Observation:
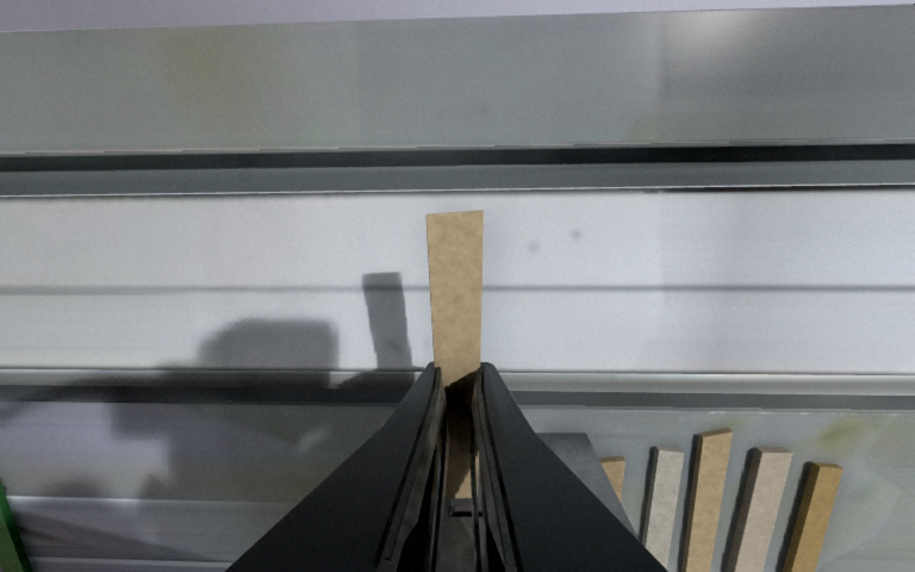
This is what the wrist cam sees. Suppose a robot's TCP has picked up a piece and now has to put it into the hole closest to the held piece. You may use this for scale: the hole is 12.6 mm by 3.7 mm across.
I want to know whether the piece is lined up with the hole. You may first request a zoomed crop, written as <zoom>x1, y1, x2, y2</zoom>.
<zoom>380, 360, 560, 540</zoom>
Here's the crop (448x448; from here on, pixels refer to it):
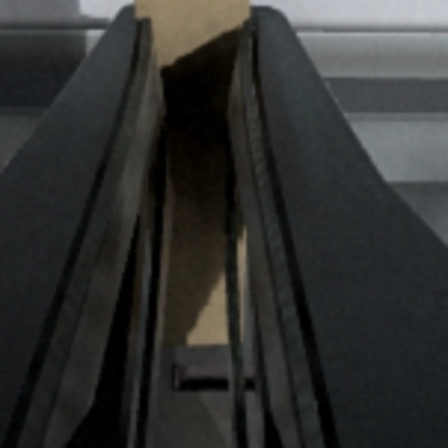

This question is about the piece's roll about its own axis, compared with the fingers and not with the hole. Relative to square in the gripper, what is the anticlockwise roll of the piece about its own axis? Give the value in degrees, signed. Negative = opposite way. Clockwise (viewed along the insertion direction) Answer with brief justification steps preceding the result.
Across its leading end, its midline runs from (154, 336) to (243, 337)
Square in the fingers, that would run from (154, 337) to (243, 337)
So it's rolled about 1° clockwise
Answer: -1

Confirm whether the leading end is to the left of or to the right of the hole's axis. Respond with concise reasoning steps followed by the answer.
Leading end at (198, 337), hole at (225, 377)
Gap along the axis ≈ 2.6 mm
Pushed straight in, it lands at (199, 353)
Its miss has a component of 25.8 px to the left
Scale that way ≈ 7.8 px/mm
Offset = 25.8 / 7.8 = 3.3 mm
Answer: left

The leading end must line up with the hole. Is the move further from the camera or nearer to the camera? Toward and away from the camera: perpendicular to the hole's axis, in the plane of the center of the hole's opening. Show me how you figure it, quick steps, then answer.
Leading end at (198, 337), hole at (225, 377)
Gap along the axis ≈ 2.6 mm
Pushed straight in, it lands at (199, 353)
Its miss has a component of 24.5 px further from the camera
Scale that way ≈ 6.66 px/mm
Offset = 24.5 / 6.66 = 3.7 mm
Answer: nearer

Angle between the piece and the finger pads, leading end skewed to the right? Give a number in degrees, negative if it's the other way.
1

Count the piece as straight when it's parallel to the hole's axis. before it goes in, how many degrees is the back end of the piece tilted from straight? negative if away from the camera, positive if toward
+7°
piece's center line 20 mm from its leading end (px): (195, 219)
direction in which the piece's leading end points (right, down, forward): [0.02, 0.93, 0.36]
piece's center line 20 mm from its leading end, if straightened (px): (195, 204)
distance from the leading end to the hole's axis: 4.9 mm
